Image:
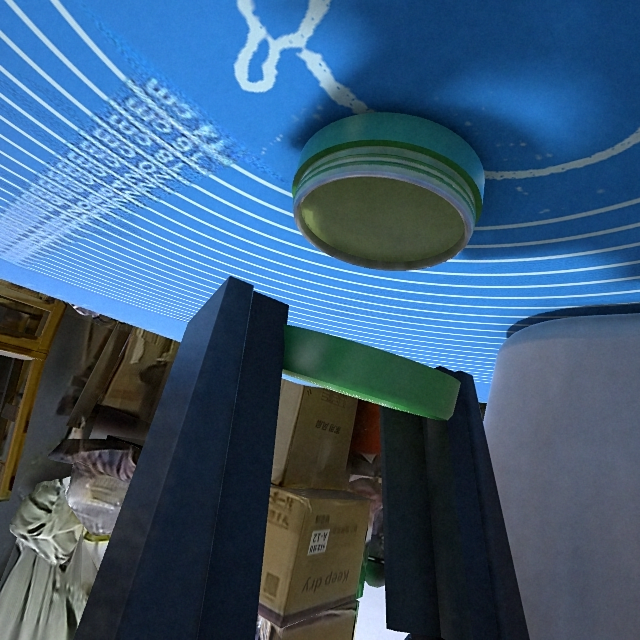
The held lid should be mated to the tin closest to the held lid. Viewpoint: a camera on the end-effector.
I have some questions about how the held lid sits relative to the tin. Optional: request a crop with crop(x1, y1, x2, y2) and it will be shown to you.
crop(250, 100, 570, 420)
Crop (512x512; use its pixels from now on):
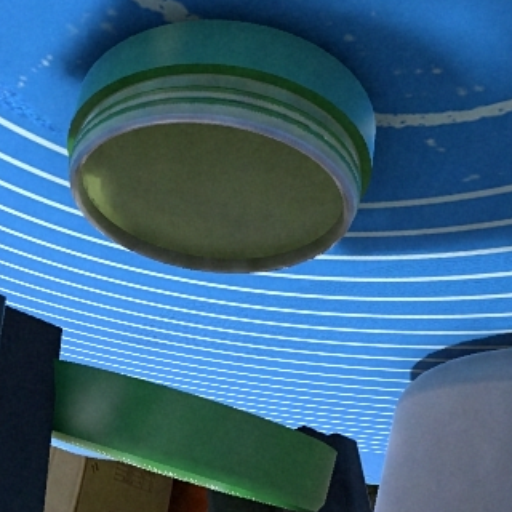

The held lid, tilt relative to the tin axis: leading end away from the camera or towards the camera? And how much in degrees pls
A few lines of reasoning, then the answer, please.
If it were straight, the held lid would be seen about 77° from end-on
It's seen about 85° from end-on
Its back end leans 85 - 77 = 8° away from the camera, so its leading end points towards the camera
Final answer: 8° towards

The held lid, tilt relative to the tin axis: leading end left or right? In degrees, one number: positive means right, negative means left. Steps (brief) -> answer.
Leading end at (166,405)
10 mm back along its center line: (146,475)
If it were straight, that would be at (153,476)
The difference has a component of 7.6 px left
At about 7.34 px/mm, that's 7.6 / 7.34 = 1.0 mm
Its back end leans asin(1.0 / 10) = 6° that way, so its leading end points right
Final answer: +6

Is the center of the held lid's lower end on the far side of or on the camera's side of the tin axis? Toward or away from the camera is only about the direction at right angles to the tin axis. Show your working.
Leading end at (166,405), tin at (205,212)
Gap along the axis ≈ 28.3 mm
Pushed straight on, it lands at (198,229)
Its miss has a component of 17.8 px away from the camera
Scale that way ≈ 3.43 px/mm
Offset = 17.8 / 3.43 = 5.2 mm
Final answer: far side

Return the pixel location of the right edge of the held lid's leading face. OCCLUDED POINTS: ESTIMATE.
(330,454)

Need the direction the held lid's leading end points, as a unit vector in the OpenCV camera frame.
[0.29, -0.94, 0.15]
